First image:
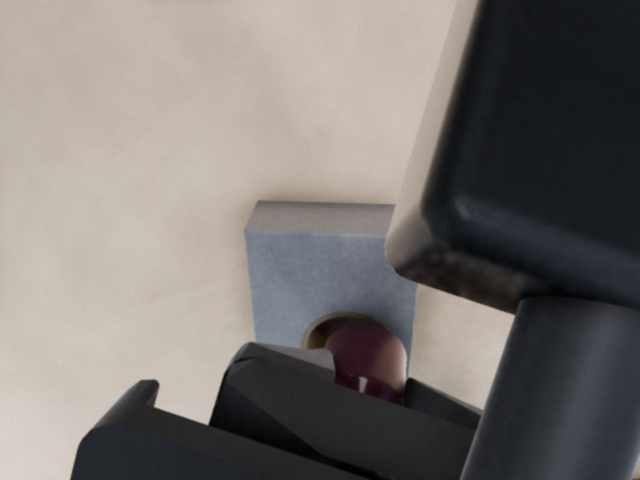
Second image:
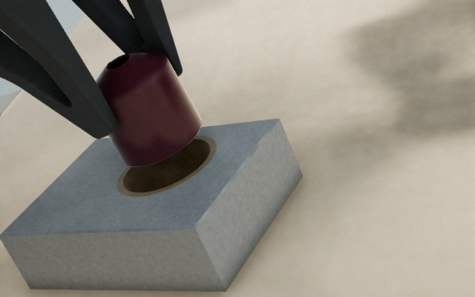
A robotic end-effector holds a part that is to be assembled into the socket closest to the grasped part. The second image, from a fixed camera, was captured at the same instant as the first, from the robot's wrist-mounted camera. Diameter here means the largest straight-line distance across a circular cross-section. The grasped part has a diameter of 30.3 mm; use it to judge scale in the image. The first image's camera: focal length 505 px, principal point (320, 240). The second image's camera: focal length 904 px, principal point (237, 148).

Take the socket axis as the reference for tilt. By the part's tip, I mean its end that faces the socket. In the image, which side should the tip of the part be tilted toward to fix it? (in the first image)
Left
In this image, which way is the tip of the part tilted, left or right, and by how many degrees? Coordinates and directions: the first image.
Right, 3.7 degrees
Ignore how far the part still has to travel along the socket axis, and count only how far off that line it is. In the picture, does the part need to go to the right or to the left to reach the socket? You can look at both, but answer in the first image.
It needs to go to the left.
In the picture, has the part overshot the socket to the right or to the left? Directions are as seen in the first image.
It has overshot to the right.
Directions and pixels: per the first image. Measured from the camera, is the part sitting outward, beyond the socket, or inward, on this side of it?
Inward
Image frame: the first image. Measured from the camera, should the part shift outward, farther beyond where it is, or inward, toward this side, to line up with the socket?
Outward
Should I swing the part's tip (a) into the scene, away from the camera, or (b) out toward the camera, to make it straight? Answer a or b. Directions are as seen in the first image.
b
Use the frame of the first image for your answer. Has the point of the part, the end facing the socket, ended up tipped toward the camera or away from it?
Away from it
